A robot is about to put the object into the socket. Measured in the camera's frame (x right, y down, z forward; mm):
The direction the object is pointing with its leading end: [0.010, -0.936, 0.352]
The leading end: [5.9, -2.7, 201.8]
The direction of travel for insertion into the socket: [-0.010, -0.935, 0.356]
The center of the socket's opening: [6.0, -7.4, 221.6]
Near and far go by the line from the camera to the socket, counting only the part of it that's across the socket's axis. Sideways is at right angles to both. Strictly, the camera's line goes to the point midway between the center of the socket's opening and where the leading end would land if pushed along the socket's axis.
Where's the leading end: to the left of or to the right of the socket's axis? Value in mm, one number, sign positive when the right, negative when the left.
0.4
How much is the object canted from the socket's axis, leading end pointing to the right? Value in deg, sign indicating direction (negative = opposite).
1
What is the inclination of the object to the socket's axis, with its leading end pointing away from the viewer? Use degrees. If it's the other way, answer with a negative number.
0
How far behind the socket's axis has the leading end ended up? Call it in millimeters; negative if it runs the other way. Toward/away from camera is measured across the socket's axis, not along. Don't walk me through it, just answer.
-16.9
